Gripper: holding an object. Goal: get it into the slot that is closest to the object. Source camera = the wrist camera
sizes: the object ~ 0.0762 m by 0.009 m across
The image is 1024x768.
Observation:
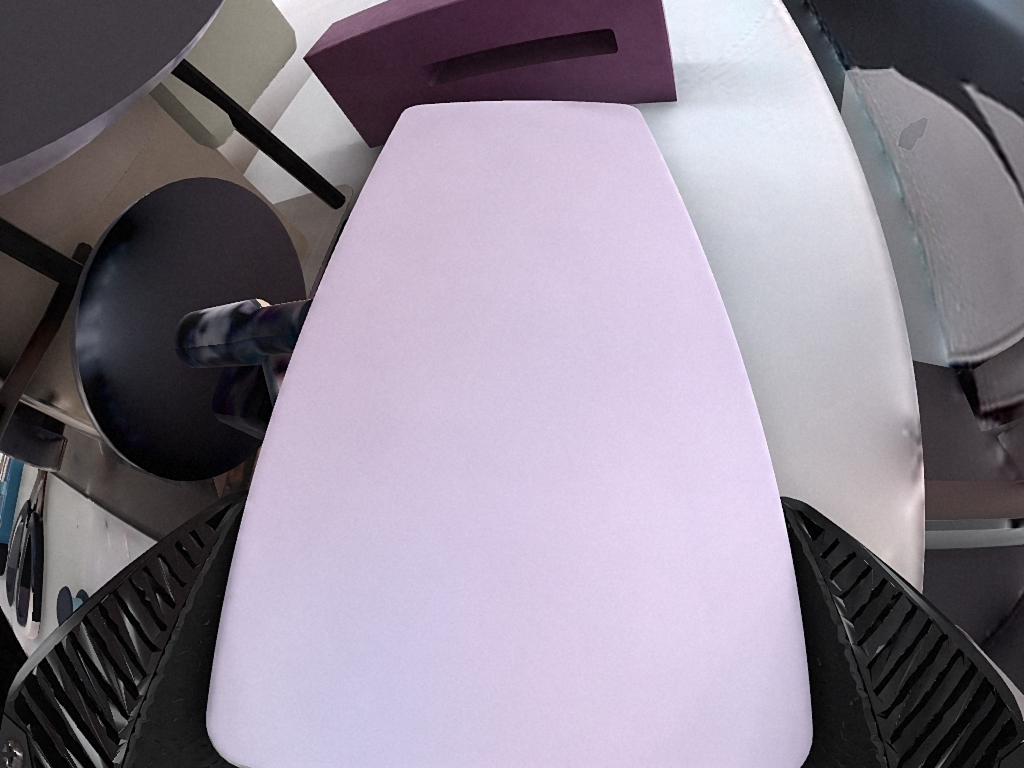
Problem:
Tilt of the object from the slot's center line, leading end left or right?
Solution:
left
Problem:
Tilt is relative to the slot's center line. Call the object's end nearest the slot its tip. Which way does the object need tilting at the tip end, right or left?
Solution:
Right
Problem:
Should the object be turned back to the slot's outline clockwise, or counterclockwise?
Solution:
counterclockwise
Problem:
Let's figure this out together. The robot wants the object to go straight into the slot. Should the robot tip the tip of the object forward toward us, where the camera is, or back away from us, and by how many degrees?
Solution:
Forward toward us, 17 degrees.
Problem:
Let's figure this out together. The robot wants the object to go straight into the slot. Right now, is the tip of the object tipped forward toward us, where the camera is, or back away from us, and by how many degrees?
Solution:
Back away from us, 17 degrees.
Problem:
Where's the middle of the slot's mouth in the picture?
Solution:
(513, 56)
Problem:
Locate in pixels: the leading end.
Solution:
(521, 111)
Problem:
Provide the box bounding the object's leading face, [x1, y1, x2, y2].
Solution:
[410, 103, 632, 127]
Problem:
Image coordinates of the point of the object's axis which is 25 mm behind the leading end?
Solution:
(520, 143)
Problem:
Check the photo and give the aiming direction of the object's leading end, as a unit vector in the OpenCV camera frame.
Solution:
[0.02, -0.81, 0.59]
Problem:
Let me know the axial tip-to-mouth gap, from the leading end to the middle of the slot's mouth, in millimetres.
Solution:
35.3
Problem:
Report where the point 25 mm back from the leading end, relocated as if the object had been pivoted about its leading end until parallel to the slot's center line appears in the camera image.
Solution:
(507, 160)
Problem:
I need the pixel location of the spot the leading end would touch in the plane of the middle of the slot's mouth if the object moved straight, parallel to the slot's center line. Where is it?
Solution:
(536, 58)
